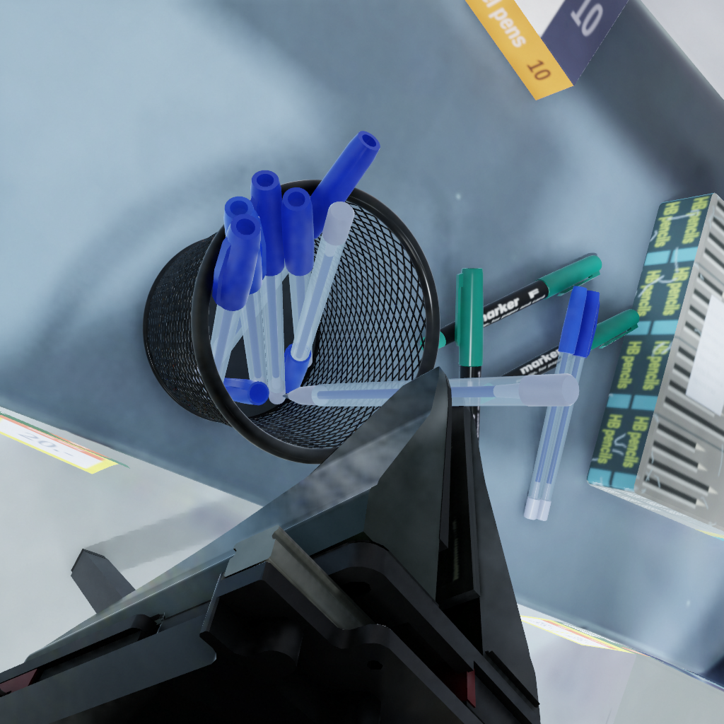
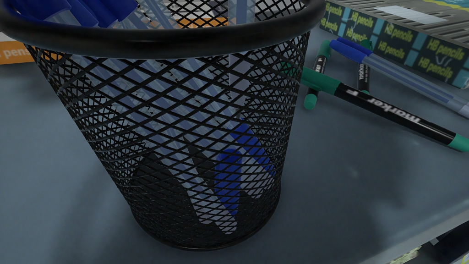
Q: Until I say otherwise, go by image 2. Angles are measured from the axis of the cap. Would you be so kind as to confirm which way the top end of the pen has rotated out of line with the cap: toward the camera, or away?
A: Away

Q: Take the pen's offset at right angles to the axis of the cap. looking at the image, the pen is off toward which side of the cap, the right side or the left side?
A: the right side

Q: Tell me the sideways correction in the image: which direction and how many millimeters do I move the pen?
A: Left, 2 mm

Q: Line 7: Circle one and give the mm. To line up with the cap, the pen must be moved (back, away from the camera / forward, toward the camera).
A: Forward, toward the camera, 2 mm
